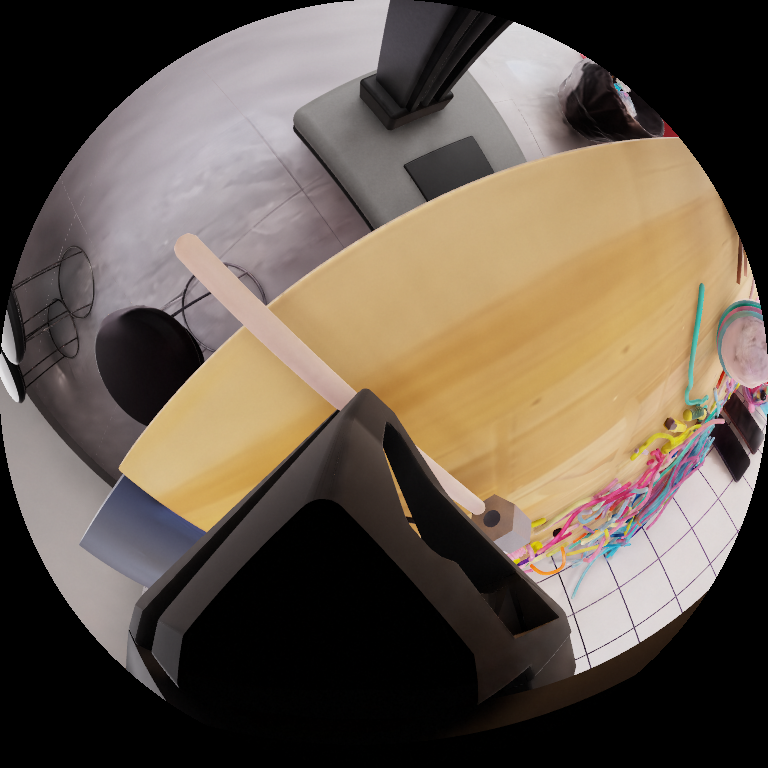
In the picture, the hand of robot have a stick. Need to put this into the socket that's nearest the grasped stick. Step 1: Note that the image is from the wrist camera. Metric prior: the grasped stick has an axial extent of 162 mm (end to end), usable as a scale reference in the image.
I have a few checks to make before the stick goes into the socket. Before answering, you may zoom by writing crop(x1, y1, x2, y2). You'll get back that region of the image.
crop(430, 450, 530, 550)
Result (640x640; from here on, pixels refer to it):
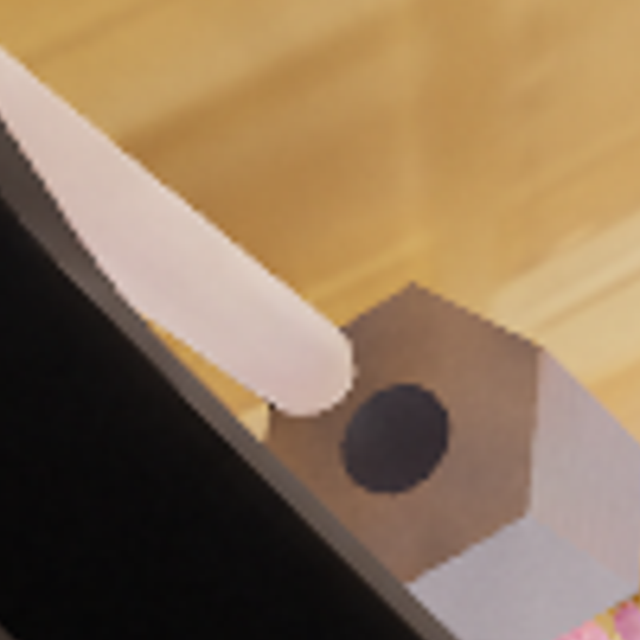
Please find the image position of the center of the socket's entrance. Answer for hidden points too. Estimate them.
(395, 439)
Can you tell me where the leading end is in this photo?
(324, 381)
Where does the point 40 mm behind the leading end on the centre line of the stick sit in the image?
(77, 185)
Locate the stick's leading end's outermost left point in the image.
(288, 395)
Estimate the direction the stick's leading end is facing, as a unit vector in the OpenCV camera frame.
[0.64, 0.63, 0.43]
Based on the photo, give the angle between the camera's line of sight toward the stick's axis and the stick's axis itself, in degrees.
31°
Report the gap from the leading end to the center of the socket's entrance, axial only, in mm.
4 mm
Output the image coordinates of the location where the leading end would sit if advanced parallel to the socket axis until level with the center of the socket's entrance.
(341, 393)
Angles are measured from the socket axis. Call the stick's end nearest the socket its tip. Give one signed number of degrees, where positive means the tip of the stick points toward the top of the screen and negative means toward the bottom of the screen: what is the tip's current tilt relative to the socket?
-3
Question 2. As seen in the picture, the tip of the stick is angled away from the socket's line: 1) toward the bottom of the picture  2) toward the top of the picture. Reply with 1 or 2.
1
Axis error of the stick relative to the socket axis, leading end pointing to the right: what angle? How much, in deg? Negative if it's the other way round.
0
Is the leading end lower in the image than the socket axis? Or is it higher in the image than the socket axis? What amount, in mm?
higher, 6 mm
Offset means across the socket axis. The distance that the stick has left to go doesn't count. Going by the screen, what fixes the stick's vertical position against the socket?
Bring it lower
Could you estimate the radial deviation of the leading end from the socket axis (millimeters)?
7 mm
